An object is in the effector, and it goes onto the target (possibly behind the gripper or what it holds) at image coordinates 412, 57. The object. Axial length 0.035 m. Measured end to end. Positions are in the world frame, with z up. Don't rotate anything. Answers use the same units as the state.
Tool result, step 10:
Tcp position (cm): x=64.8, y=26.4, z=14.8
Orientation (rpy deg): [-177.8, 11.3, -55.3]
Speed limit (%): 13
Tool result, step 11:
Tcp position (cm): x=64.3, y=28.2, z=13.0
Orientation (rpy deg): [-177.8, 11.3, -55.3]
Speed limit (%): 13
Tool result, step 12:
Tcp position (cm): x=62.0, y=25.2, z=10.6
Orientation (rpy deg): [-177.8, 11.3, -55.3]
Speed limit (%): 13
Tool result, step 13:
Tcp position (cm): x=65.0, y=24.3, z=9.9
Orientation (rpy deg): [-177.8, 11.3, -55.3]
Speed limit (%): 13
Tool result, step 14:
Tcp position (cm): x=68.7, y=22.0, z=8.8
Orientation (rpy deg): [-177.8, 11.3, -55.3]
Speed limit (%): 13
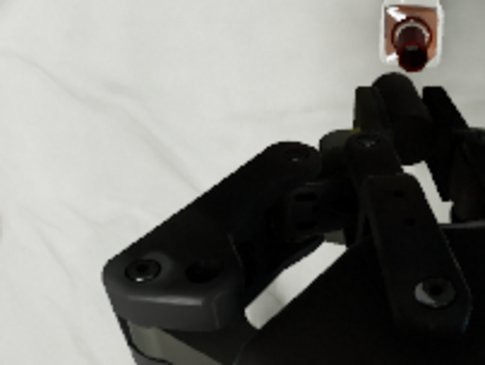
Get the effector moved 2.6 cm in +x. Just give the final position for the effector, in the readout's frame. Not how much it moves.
x=71.3, y=22.0, z=8.8
